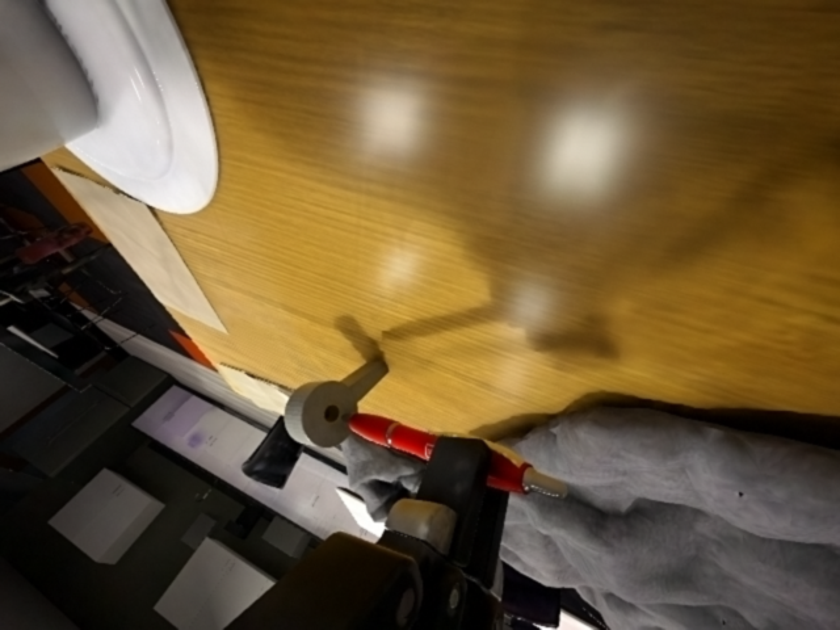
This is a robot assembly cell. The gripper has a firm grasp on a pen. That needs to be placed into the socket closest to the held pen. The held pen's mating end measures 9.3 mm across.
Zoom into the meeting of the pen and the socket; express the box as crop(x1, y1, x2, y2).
crop(290, 340, 430, 480)
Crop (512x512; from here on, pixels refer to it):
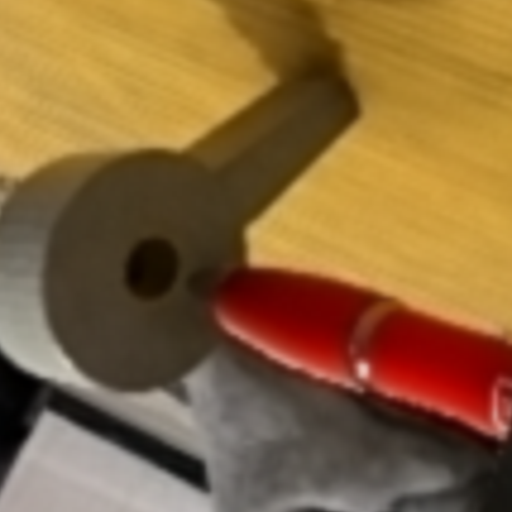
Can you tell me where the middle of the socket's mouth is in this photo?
(153, 268)
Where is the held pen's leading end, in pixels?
(197, 283)
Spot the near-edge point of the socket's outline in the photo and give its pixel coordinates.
(126, 265)
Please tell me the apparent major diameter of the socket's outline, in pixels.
65
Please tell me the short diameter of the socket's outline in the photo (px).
53
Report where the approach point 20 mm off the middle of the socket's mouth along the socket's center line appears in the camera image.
(219, 273)
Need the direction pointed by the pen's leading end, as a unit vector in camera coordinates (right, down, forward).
[-0.68, 0.07, 0.73]
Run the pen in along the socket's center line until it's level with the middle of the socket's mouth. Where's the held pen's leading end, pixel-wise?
(159, 279)
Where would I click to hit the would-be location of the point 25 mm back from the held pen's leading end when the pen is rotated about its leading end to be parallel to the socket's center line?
(288, 291)
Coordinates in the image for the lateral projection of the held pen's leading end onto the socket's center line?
(191, 271)
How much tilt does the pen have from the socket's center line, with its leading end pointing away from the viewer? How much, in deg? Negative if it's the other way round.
3
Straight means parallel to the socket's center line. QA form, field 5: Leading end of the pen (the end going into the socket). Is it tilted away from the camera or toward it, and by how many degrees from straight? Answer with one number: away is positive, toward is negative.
3°
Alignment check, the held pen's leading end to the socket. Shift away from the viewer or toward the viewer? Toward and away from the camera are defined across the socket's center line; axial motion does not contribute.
Toward
